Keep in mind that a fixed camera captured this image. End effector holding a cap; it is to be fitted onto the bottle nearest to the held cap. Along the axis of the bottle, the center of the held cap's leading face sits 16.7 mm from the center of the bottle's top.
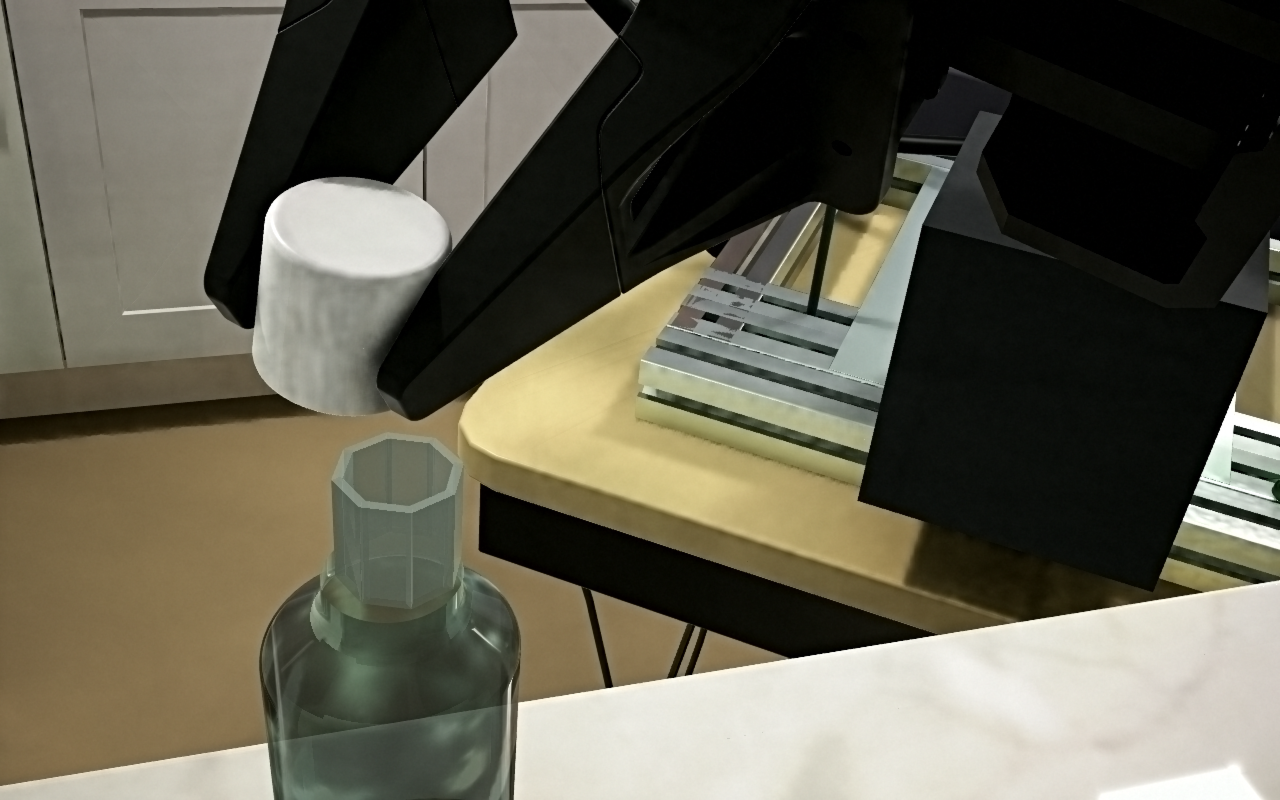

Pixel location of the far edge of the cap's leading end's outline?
(344, 304)

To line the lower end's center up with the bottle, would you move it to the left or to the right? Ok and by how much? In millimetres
Right, 7 mm

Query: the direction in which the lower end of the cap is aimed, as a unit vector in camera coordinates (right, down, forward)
[-0.23, 0.75, 0.62]

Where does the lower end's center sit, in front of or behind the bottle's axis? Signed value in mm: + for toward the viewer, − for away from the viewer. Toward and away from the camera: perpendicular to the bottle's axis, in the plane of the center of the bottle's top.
-3

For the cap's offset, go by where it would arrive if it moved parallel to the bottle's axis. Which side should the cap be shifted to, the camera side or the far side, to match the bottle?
The camera side, 3 mm.

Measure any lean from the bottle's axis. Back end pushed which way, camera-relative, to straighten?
Away from the camera.

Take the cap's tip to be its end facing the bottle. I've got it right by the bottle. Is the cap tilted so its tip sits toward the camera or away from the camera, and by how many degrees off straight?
Tip away from the camera, 6°

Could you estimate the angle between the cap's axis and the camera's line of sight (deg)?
51°

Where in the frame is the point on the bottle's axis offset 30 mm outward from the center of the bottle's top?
(396, 281)

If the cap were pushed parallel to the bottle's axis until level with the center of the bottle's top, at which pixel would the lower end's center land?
(346, 460)

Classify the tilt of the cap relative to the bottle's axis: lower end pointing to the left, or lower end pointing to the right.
Left

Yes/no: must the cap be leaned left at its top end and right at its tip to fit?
yes

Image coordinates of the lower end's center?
(343, 358)

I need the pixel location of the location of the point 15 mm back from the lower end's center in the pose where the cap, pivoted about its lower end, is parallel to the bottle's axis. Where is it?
(340, 257)

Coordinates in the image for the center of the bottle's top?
(398, 471)
